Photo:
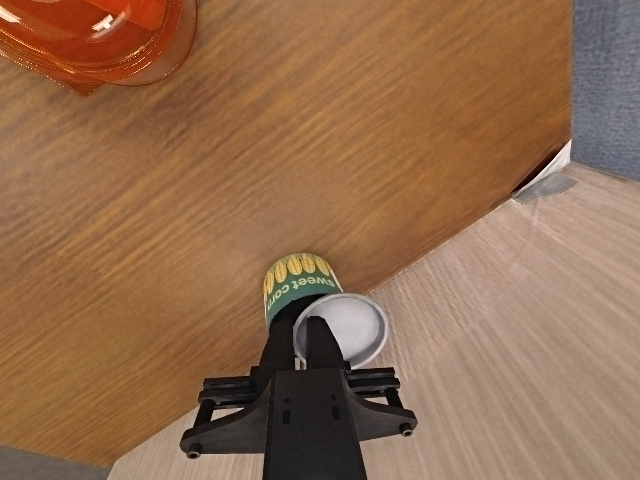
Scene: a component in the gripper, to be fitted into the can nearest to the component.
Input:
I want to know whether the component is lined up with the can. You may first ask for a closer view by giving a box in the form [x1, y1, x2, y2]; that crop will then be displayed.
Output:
[190, 180, 440, 430]
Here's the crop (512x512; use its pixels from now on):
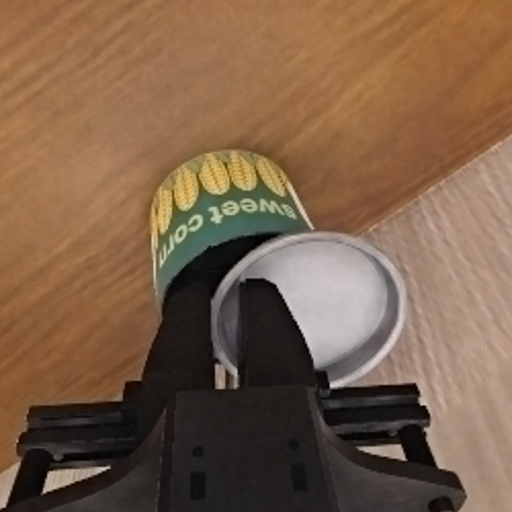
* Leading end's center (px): [305, 302]
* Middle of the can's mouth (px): [249, 301]
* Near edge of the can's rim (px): [225, 239]
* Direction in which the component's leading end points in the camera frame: [-0.12, -0.35, 0.93]
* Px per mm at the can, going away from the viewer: 2.0
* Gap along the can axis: 9 mm
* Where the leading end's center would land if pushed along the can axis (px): [297, 283]
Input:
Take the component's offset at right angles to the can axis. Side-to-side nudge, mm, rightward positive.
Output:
-18 mm
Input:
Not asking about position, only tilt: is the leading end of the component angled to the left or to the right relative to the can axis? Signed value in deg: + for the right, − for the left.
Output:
5
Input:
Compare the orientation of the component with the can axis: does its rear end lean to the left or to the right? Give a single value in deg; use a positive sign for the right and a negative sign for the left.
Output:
-5
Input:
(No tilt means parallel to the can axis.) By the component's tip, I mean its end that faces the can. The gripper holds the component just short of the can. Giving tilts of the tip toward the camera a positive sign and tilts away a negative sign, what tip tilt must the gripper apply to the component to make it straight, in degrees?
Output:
+9°
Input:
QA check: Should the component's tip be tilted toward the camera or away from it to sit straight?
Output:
The tip should be tilted 9° toward the camera.
